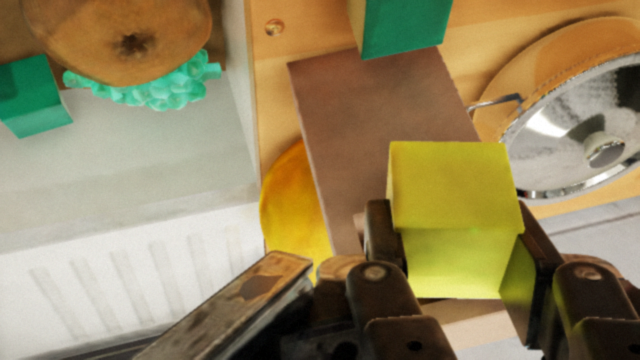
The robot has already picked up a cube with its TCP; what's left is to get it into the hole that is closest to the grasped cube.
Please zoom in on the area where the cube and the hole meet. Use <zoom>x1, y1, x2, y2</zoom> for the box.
<zoom>280, 0, 640, 360</zoom>
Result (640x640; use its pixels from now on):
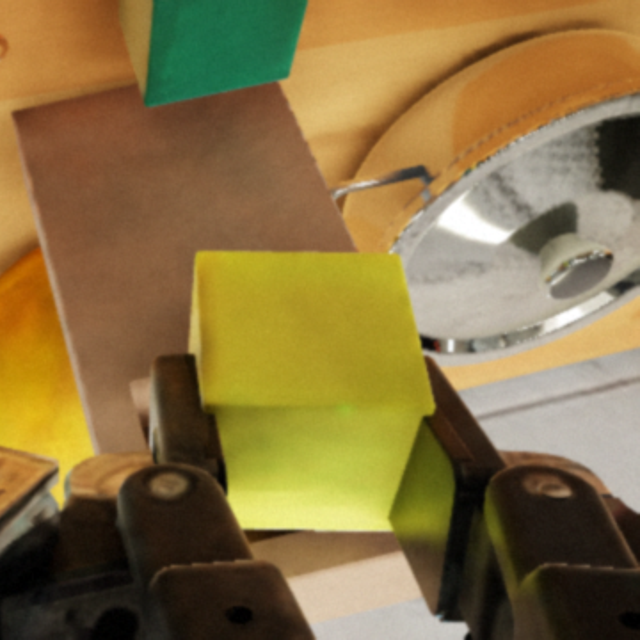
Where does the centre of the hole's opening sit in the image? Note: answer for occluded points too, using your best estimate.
x=253, y=442
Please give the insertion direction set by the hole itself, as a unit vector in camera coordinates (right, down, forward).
[0.09, 0.57, 0.82]
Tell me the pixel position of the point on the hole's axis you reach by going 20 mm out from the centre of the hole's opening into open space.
x=259, y=378
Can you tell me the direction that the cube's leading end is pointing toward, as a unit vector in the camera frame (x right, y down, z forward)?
[0.03, 0.68, 0.73]
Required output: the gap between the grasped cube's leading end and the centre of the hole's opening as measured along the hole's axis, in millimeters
7.8
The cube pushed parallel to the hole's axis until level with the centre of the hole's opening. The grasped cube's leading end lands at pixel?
x=281, y=474
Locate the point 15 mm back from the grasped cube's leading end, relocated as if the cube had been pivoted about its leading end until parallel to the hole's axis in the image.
x=290, y=402
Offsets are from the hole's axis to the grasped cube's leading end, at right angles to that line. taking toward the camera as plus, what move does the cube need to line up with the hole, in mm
-5.2 mm
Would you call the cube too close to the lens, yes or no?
Yes
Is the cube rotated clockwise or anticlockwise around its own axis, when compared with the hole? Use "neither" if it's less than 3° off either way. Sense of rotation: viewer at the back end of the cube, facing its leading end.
Clockwise
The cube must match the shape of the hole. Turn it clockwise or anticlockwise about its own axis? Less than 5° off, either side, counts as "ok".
Anticlockwise
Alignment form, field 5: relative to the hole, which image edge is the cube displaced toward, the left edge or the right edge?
Right edge
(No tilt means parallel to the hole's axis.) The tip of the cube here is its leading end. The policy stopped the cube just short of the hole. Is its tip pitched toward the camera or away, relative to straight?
Its tip is pitched toward the camera.
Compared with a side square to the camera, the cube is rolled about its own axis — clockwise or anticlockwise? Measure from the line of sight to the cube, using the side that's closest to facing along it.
Anticlockwise
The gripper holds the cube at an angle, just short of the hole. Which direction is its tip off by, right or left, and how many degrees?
Left, 2 degrees
